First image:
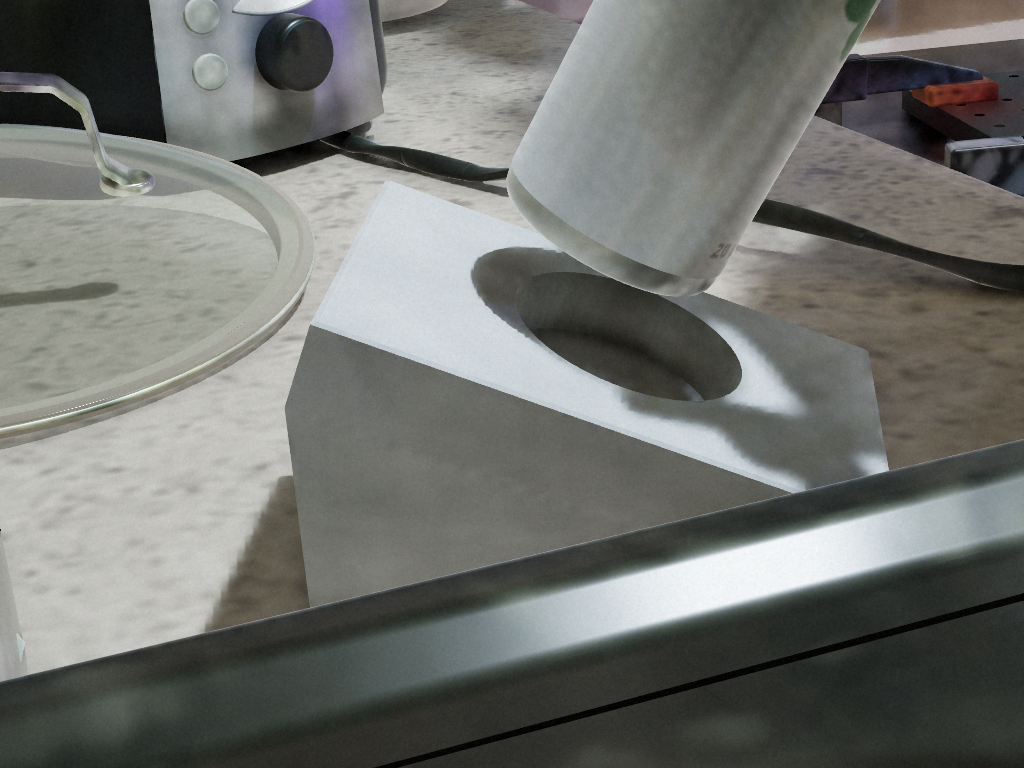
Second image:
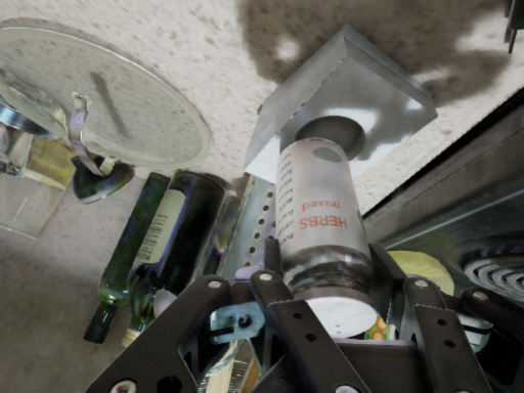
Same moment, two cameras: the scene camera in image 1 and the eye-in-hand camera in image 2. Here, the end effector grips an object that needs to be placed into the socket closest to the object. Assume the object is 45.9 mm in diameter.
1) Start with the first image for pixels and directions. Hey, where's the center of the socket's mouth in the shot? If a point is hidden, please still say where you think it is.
(629, 333)
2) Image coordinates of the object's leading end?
(603, 239)
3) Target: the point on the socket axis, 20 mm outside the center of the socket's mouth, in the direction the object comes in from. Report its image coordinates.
(665, 244)
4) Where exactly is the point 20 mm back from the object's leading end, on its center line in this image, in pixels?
(652, 151)
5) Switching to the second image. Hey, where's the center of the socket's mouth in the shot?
(329, 143)
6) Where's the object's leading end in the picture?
(311, 164)
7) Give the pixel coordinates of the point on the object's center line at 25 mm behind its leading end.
(314, 190)
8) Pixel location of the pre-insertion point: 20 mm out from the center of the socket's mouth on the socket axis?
(331, 166)
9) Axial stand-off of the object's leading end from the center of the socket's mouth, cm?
1.38 cm
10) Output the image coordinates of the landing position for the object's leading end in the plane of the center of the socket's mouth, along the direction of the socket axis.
(310, 148)
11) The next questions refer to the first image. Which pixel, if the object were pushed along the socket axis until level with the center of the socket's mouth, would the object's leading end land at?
(580, 300)
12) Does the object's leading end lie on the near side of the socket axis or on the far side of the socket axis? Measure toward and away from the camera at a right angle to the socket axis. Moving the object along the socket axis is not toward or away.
Far side
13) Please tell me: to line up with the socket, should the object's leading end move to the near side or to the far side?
Near side
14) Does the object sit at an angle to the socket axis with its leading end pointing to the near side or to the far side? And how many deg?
Near side, 5°
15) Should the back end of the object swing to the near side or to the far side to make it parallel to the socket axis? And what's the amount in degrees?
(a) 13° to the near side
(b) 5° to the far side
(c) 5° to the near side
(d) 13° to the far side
c
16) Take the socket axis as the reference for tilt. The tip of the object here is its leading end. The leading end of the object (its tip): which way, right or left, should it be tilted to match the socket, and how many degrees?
Right, 7°
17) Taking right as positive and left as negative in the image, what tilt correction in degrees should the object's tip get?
7°
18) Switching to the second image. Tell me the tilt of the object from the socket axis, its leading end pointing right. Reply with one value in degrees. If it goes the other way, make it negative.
-2
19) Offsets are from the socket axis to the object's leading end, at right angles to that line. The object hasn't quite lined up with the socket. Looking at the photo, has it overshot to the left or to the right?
It has overshot to the left.
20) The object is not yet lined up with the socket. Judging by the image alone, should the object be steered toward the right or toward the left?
Toward the right
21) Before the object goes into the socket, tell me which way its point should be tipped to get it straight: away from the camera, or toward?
Toward
